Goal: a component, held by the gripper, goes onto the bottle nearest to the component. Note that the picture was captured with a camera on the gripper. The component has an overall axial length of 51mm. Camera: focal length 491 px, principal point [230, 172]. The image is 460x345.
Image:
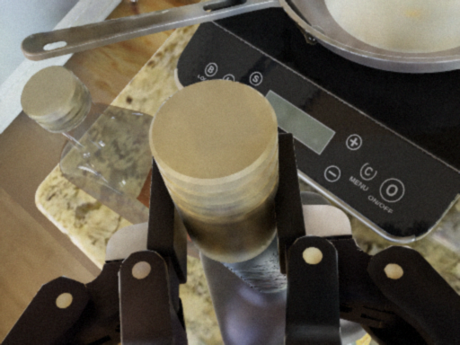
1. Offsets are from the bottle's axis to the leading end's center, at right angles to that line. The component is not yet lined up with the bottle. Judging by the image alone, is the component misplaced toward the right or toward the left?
Toward the right
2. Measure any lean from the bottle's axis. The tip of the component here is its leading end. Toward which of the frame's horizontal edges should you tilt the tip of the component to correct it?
Toward the top edge
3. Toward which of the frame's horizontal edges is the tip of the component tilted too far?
Toward the bottom edge
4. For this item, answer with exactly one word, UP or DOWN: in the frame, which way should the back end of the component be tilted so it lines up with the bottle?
DOWN
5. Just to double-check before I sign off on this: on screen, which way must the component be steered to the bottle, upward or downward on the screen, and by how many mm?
Upward, 2 mm
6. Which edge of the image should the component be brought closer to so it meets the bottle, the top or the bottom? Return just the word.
top
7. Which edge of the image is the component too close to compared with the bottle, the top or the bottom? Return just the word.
bottom
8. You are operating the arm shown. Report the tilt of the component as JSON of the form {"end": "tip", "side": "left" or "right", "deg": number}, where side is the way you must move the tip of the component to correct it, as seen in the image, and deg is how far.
{"end": "tip", "side": "right", "deg": 9}
